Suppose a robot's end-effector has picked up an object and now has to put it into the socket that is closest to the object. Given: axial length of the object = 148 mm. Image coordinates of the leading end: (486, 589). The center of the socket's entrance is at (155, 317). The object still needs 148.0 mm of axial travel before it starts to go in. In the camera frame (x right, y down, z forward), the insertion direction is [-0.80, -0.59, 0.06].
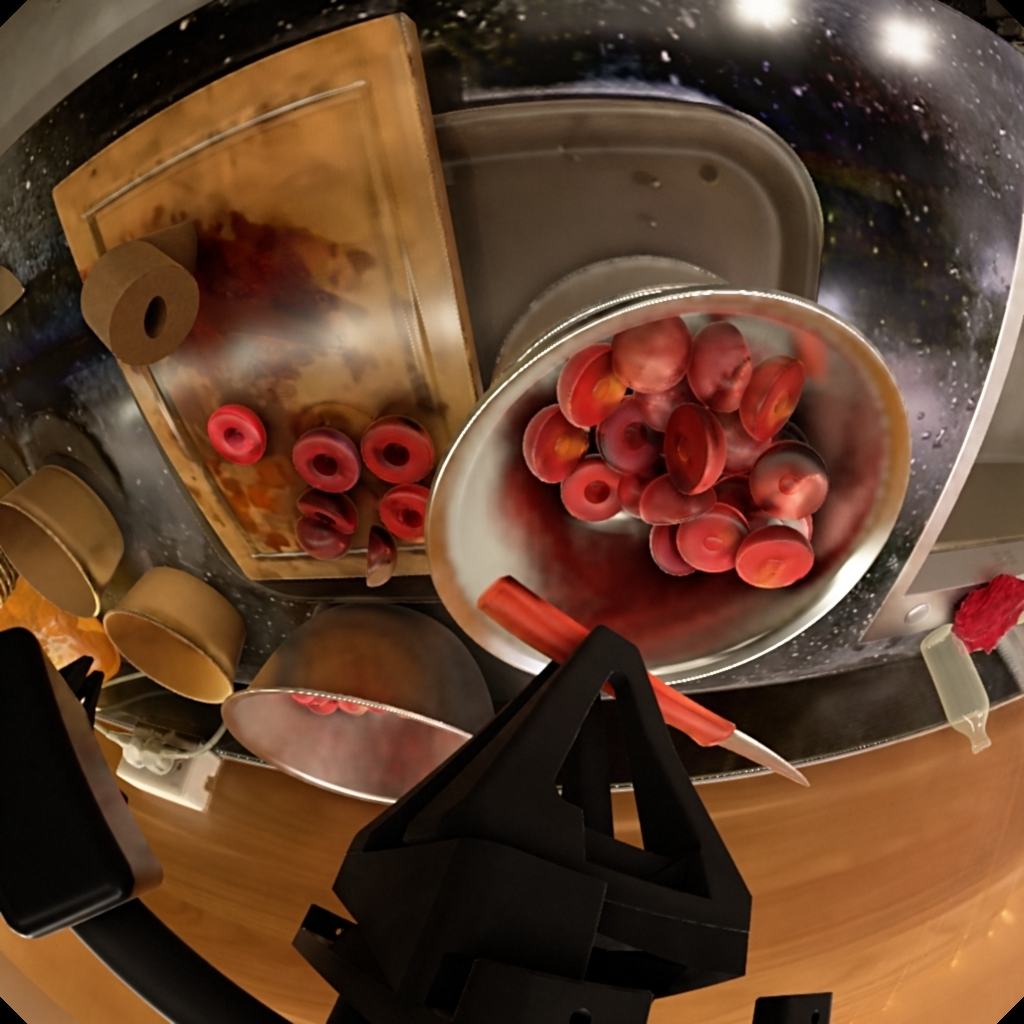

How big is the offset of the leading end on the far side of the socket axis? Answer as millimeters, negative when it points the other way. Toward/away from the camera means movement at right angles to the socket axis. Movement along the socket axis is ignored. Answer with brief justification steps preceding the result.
Leading end at (486, 589), socket at (155, 317)
Gap along the axis ≈ 148.0 mm
Pushed straight in, it lands at (165, 326)
Its miss has a component of 12.8 px away from the camera
Scale that way ≈ 1.93 px/mm
Offset = 12.8 / 1.93 = 6.6 mm
Answer: 6.6
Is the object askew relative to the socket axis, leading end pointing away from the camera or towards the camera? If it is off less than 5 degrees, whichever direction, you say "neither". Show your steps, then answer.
Leading end at (486, 589)
50 mm back along its center line: (628, 683)
If it were straight, that would be at (634, 695)
The difference has a component of 9.9 px away from the camera
At about 1.19 px/mm, that's 9.9 / 1.19 = 8.3 mm
Its rear end leans asin(8.3 / 50) = 10° that way, so its leading end points towards the camera
Answer: towards
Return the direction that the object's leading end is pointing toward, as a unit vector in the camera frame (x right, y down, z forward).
[-0.81, -0.58, -0.11]
